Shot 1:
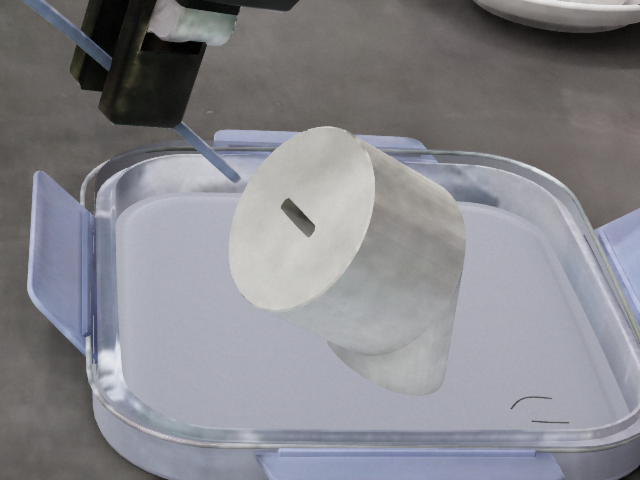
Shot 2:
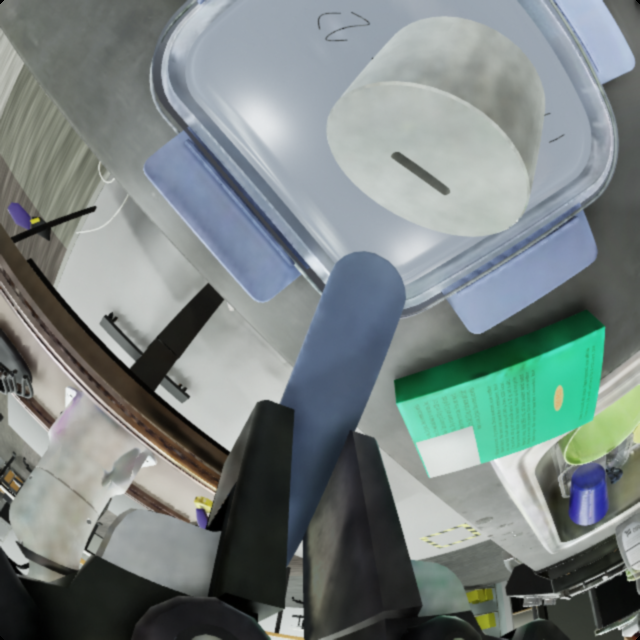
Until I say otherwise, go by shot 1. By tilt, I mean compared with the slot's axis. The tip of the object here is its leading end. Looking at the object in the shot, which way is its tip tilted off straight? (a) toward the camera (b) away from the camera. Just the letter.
b

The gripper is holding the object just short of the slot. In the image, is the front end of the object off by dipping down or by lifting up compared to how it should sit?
down

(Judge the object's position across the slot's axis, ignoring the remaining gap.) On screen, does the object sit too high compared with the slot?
Yes
